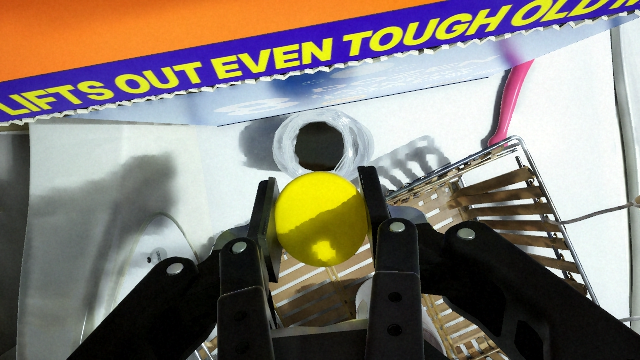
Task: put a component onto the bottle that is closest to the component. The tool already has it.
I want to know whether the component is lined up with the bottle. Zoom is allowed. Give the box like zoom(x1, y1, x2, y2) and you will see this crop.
zoom(170, 40, 490, 360)
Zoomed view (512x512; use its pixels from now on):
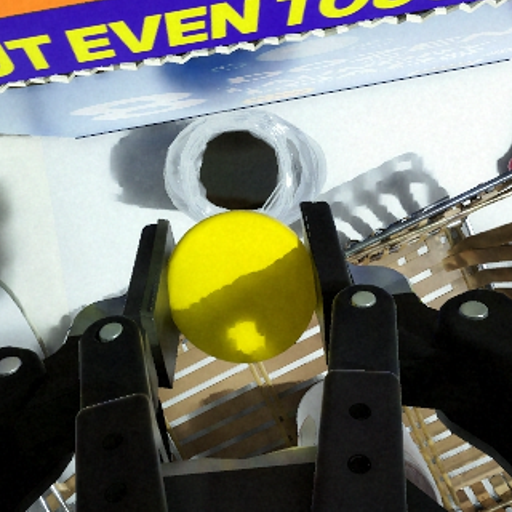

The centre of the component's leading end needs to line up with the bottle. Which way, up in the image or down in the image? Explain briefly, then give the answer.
Leading end at x=243, y=280, bottle at x=235, y=172
Gap along the axis ≈ 29.0 mm
Pushed straight on, it lands at x=247, y=261
Its miss has a component of 89.2 px down in the image
Scale that way ≈ 3.4 px/mm
Offset = 89.2 / 3.4 = 26.2 mm
So: up

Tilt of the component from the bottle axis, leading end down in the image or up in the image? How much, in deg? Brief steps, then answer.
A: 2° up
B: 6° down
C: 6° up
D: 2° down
Leading end at x=243, y=280
10 mm back along its center line: x=241, y=284
If it were straight, that would be at x=242, y=289
The difference has a component of 4.7 px up in the image
At about 4.2 px/mm, that's 4.7 / 4.2 = 1.1 mm
Its back end leans asin(1.1 / 10) = 6° that way, so its leading end points down in the image
So: B
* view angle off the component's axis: 6°
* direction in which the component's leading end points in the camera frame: [0.06, 0.00, 1.00]
